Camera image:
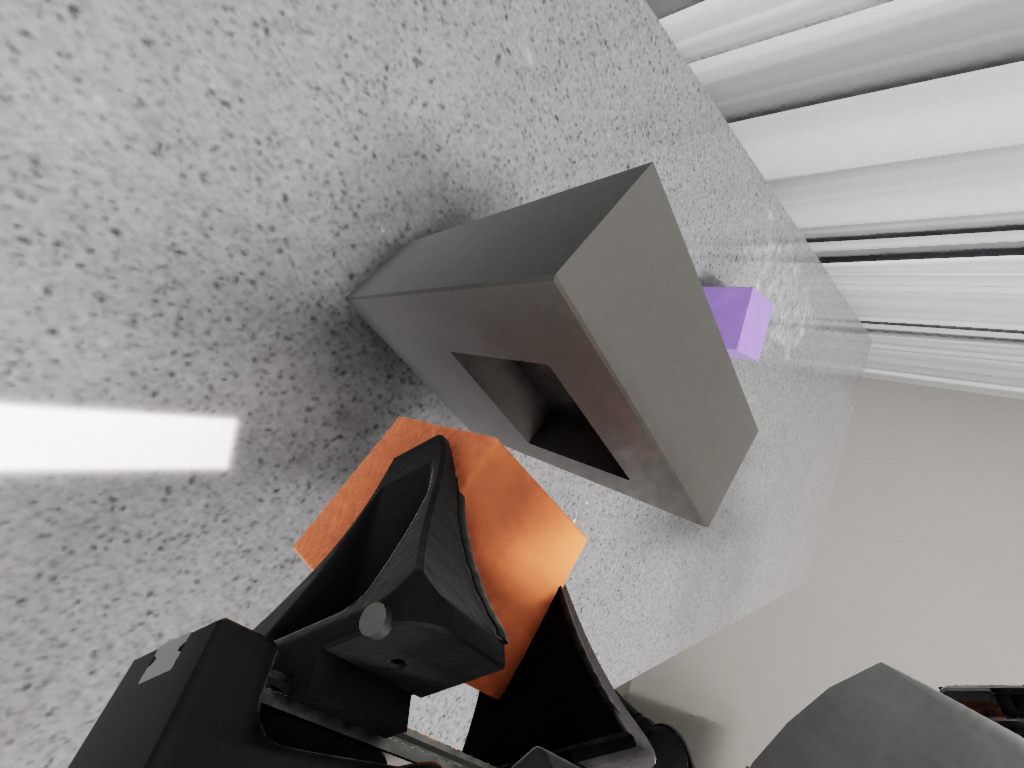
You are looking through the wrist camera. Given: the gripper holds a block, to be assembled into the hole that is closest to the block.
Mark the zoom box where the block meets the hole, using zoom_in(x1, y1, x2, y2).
zoom_in(300, 230, 630, 560)
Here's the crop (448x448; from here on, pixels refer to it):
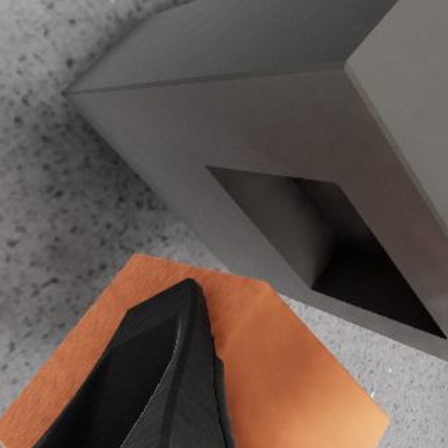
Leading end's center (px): [259, 331]
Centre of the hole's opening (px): [320, 248]
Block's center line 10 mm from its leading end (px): [239, 362]
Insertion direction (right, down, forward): [0.59, -0.73, 0.34]
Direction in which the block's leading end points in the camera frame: [0.52, -0.74, 0.42]
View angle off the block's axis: 77°
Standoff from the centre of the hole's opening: 31 mm
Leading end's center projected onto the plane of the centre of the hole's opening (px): [321, 249]
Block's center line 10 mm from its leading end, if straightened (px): [237, 360]
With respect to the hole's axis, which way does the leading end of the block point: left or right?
Left
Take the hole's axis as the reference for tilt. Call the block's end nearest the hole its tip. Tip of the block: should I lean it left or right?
Right.
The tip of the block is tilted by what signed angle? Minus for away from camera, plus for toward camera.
-5°
